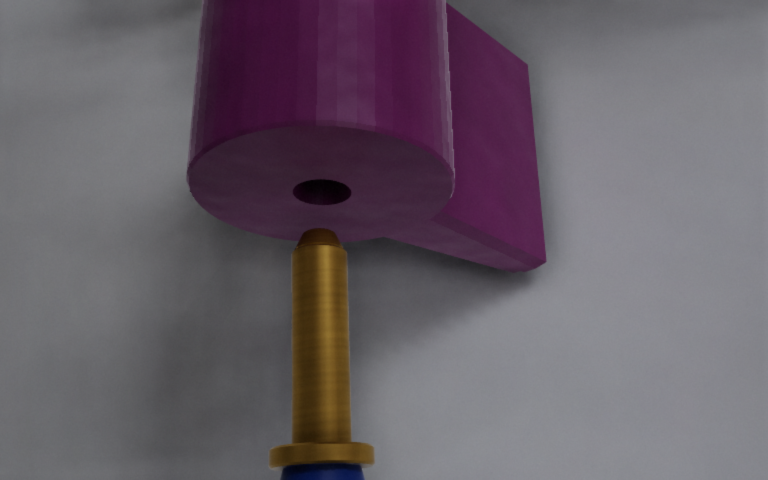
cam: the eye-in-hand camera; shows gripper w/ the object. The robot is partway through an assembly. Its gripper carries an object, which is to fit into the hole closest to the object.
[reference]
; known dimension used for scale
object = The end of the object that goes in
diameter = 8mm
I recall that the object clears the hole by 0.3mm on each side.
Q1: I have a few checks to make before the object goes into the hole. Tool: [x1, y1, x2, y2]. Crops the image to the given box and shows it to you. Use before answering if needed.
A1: [160, 170, 470, 480]
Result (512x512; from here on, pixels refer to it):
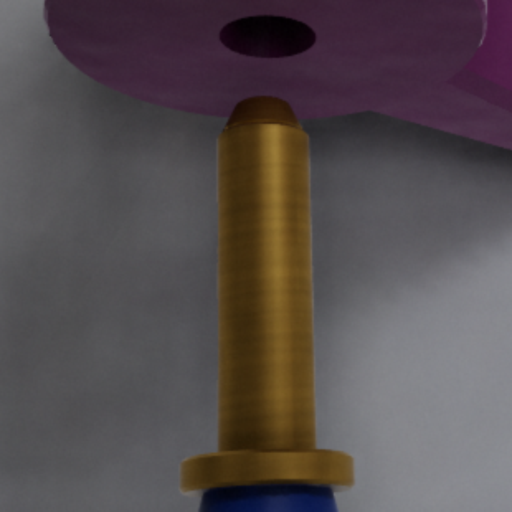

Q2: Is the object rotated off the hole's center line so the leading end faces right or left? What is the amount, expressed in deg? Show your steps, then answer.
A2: Leading end at (262, 103)
30 mm back along its center line: (267, 453)
If it were straight, that would be at (256, 450)
The difference has a component of 11.3 px right
At about 12.55 px/mm, that's 11.3 / 12.55 = 0.9 mm
Its rear end leans asin(0.9 / 30) = 2° that way, so its leading end points left
Answer: left, 2°

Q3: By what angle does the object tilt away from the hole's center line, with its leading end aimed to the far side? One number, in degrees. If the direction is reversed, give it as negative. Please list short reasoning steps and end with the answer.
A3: If it were straight, the object would be seen about 67° from end-on
It's seen about 70° from end-on
Its rear end leans 70 - 67 = 3° to the far side, so its leading end points to the near side
Answer: -3

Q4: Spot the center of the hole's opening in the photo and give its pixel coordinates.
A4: (267, 37)

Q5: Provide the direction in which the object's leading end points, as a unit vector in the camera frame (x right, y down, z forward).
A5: [-0.04, -0.94, 0.34]

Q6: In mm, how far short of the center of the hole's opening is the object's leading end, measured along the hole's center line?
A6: 6.4 mm

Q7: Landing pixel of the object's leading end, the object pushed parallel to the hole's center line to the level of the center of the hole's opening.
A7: (264, 38)

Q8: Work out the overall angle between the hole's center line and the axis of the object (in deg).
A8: 3°
